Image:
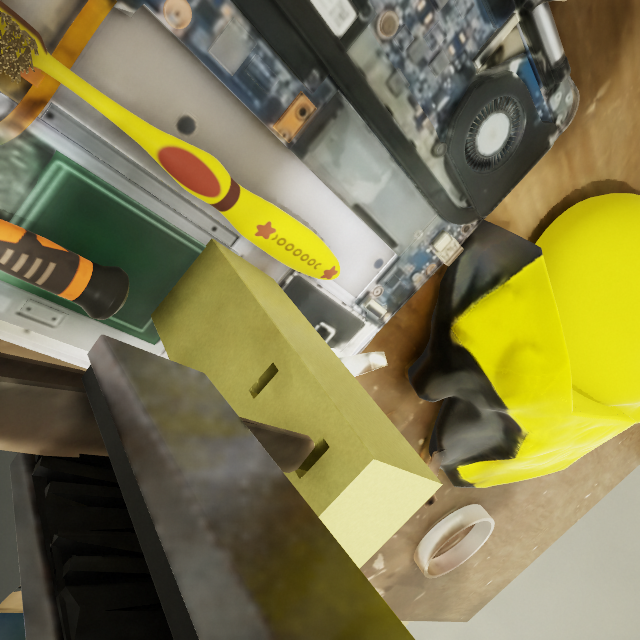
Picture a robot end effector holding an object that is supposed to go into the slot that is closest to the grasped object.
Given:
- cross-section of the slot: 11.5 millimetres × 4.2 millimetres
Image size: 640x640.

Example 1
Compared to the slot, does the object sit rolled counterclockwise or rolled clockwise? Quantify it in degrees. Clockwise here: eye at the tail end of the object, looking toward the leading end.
5° counterclockwise
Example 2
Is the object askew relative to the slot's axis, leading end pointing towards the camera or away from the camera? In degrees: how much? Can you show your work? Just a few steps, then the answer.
Leading end at [303, 455]
50 mm back along its center line: [141, 426]
If it were straight, that would be at [128, 399]
The difference has a component of 19.4 px towards the camera
At about 3.11 px/mm, that's 19.4 / 3.11 = 6.2 mm
Its tail end leans asin(6.2 / 50) = 7° that way, so its leading end points away from the camera
So: 7° away
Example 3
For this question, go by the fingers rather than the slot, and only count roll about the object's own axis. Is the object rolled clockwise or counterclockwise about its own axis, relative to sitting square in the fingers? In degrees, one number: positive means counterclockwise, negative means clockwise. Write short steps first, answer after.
Across its leading end, its midline runs from [292, 469] to [314, 441]
Square in the fingers, that would run from [292, 469] to [314, 441]
So it's rolled about 0°
So: 0
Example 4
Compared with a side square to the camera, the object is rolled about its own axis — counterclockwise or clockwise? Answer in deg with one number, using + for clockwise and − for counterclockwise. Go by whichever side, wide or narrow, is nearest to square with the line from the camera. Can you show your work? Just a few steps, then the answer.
Across its leading end, its midline runs from [292, 469] to [314, 441]
Square to the camera, that would run from [300, 474] to [306, 436]
So it's rolled about 34° clockwise
So: 34
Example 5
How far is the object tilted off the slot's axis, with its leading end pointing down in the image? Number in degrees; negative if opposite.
-4
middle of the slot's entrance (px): [310, 457]
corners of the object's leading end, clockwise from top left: [312, 438], [317, 444], [295, 472], [290, 466]
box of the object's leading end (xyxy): [290, 438, 317, 472]
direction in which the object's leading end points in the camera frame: [0.52, 0.31, 0.80]
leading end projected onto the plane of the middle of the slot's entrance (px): [312, 458]
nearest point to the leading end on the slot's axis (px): [301, 454]
